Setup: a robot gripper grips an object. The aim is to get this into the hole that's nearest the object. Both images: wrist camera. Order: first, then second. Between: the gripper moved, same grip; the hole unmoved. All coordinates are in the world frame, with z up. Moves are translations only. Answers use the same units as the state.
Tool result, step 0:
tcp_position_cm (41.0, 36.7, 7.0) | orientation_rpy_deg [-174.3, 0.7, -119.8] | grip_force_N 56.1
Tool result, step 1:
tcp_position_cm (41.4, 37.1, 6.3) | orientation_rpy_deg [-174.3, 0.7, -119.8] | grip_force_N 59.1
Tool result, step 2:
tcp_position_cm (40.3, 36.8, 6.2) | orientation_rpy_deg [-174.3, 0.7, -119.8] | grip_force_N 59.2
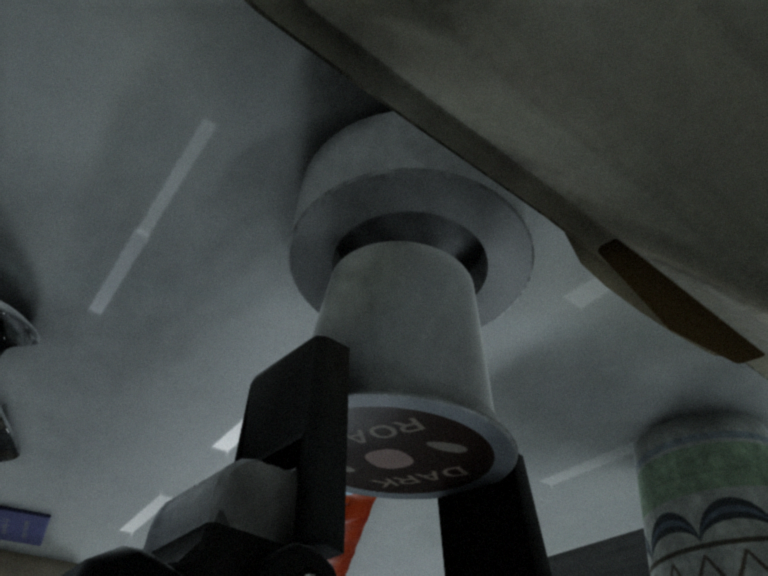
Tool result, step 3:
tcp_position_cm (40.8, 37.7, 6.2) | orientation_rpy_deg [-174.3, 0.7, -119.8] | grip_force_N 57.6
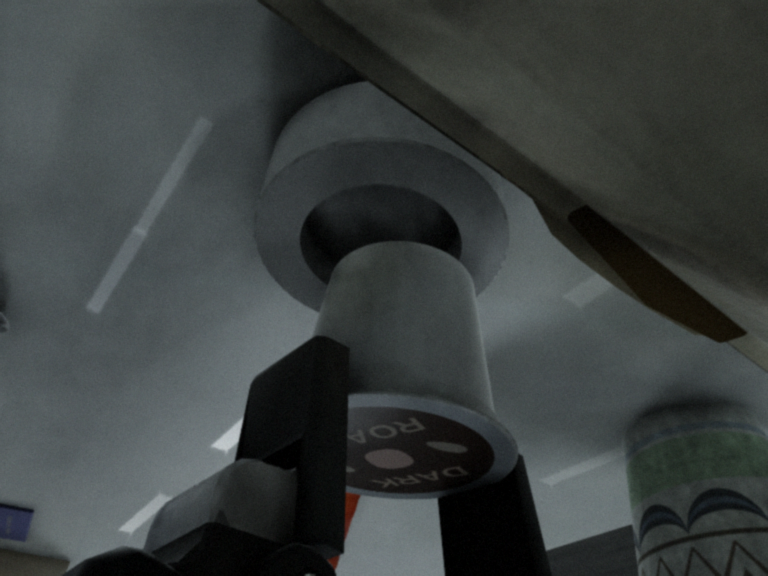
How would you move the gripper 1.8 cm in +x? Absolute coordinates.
(42.6, 37.7, 6.2)
